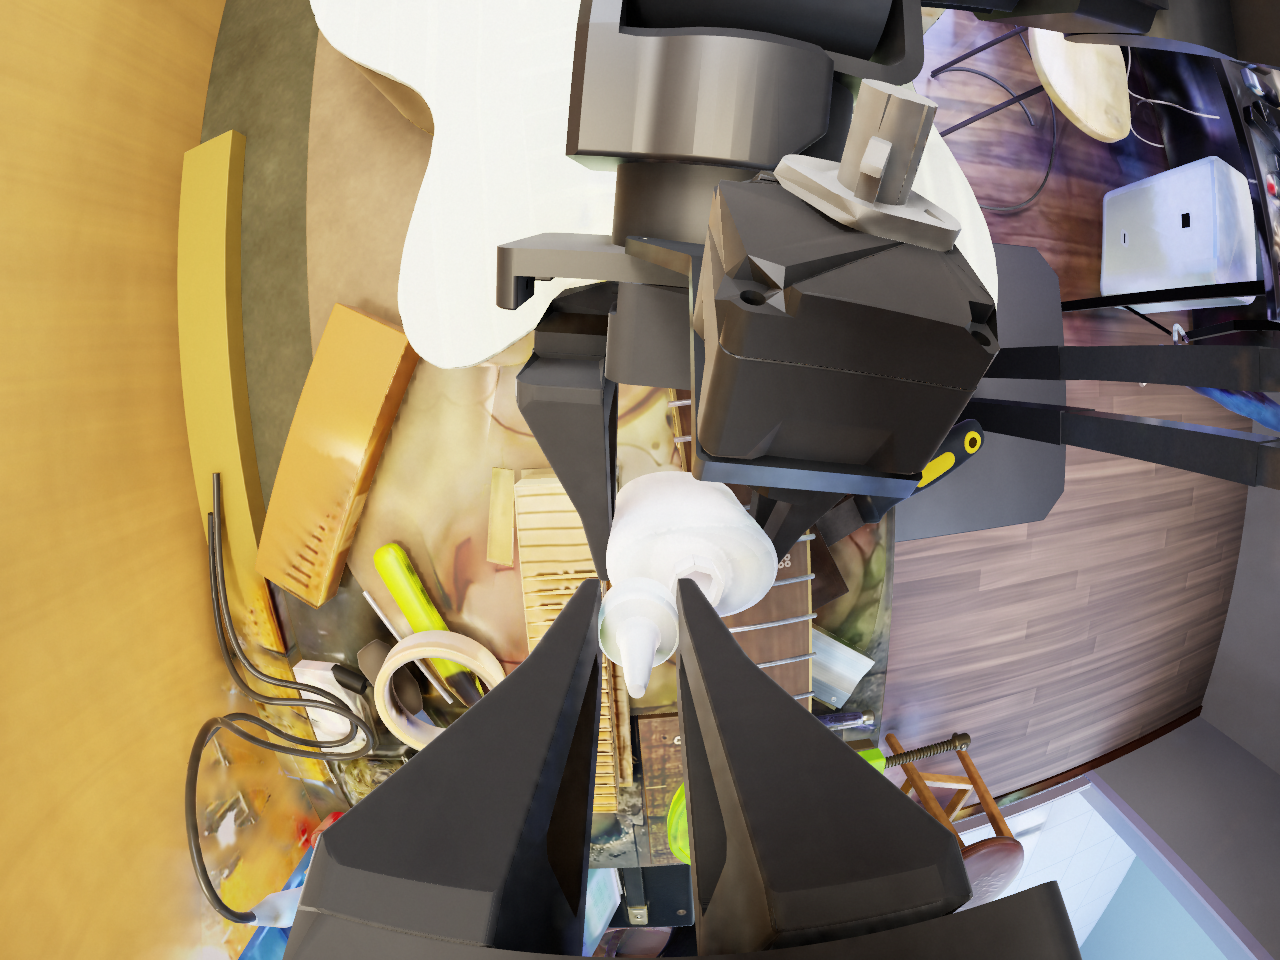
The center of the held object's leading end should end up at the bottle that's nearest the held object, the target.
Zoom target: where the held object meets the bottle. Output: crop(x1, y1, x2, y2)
crop(460, 490, 760, 790)
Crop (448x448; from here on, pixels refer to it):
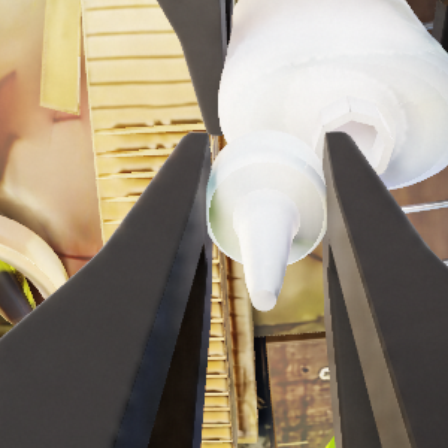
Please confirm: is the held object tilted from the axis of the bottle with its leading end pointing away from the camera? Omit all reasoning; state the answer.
yes
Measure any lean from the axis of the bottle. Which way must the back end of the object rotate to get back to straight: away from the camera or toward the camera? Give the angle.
Away from the camera, 5°
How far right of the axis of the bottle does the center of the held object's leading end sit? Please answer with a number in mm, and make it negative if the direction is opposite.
-13.3
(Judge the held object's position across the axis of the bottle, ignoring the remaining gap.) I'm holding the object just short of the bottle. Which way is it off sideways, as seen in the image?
Left.
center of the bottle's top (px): (354, 148)
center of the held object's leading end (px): (267, 186)
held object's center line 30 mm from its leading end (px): (264, 278)
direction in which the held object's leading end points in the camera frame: [0.01, -0.09, 1.00]
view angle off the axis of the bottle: 22 deg
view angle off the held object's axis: 19 deg
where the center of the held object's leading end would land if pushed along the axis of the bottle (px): (267, 153)
